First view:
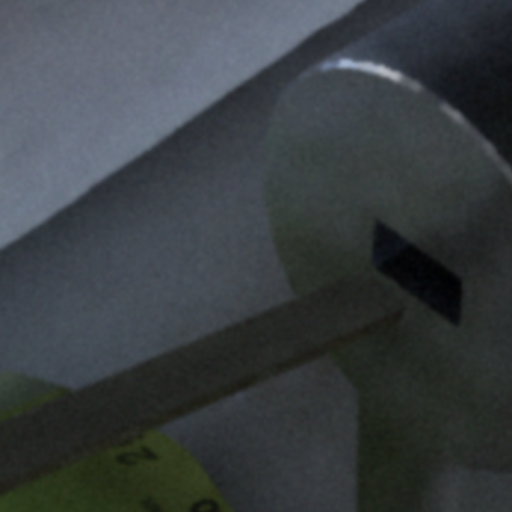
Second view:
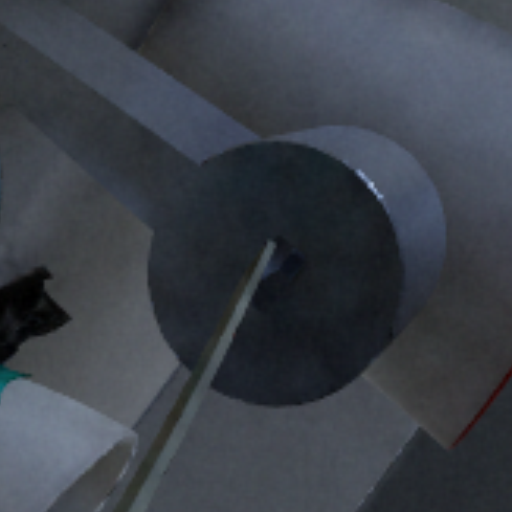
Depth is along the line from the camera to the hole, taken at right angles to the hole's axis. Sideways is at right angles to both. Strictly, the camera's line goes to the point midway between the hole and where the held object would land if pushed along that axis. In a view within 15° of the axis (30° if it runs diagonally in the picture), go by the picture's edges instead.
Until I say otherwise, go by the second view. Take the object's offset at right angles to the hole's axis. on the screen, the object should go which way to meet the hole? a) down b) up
a

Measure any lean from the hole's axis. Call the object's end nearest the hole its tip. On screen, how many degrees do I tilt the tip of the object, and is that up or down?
11°, down

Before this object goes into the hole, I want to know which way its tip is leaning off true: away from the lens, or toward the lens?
Away from the lens

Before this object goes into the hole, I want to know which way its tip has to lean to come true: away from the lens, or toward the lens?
Toward the lens

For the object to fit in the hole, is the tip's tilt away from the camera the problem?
Yes
